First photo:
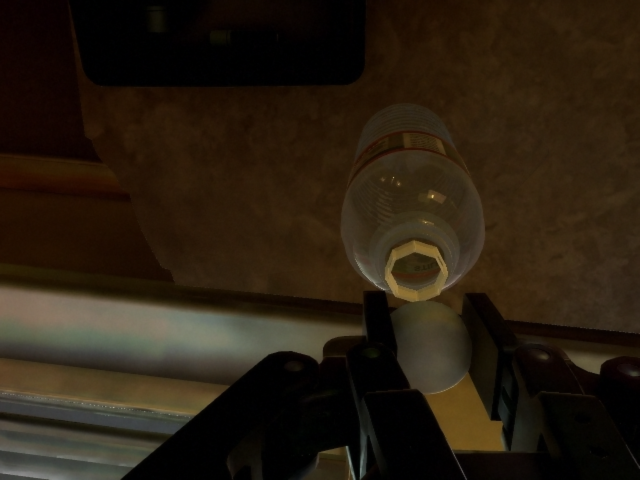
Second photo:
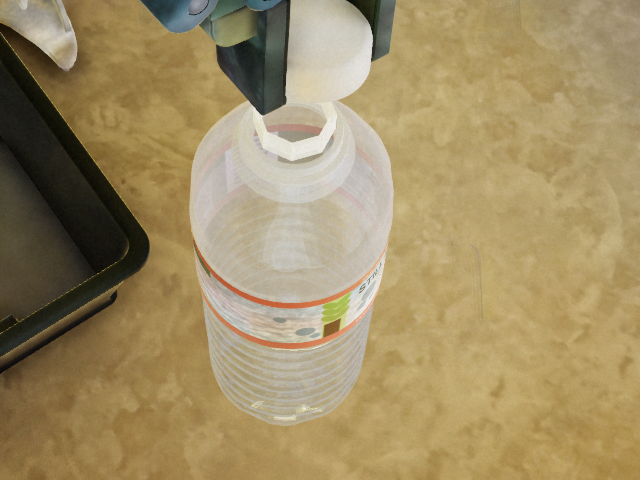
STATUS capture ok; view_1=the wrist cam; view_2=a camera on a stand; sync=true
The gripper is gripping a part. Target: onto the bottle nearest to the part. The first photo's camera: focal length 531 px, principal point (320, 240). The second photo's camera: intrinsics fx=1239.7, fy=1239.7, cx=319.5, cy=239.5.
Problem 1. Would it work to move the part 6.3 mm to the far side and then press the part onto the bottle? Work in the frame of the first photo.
Not yet. That move goes the wrong way. Swing the part's back end 6 degrees left and 5 degrees to the far side, pivoting on its leading end. Move the part 6.3 mm to the near side. Then push it straight on.
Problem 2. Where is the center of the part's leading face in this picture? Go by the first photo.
(422, 340)
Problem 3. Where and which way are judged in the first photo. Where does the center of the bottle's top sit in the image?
(416, 276)
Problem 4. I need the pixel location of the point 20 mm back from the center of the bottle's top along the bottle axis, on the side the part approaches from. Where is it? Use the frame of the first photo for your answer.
(419, 304)
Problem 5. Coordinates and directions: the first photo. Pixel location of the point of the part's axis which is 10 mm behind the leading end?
(427, 356)
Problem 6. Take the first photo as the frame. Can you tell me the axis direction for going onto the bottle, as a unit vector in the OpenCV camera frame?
[0.12, -0.41, 0.90]
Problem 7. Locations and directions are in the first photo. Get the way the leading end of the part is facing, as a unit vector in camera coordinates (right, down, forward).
[0.03, -0.32, 0.95]
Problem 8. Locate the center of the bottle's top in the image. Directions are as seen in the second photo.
(295, 111)
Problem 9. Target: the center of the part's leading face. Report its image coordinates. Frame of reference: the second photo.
(314, 60)
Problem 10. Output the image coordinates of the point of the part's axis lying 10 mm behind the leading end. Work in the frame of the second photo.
(316, 32)
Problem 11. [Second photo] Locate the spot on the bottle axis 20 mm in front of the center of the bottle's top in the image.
(296, 70)
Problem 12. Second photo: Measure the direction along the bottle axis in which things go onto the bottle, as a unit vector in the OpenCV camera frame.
[-0.04, 0.44, 0.89]
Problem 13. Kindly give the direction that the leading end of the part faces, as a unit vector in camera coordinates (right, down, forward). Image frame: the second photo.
[-0.05, 0.56, 0.83]
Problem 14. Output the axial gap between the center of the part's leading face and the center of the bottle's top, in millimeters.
31.1
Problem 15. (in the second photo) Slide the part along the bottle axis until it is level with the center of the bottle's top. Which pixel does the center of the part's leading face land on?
(310, 125)
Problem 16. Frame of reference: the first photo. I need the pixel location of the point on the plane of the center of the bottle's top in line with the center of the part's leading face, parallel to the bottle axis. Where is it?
(417, 291)
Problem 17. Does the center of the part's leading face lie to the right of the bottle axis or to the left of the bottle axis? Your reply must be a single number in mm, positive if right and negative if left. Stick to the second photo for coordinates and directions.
4.5
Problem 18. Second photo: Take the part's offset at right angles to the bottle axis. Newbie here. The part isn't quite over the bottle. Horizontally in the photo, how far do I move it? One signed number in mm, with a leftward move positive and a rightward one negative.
+4.5 mm
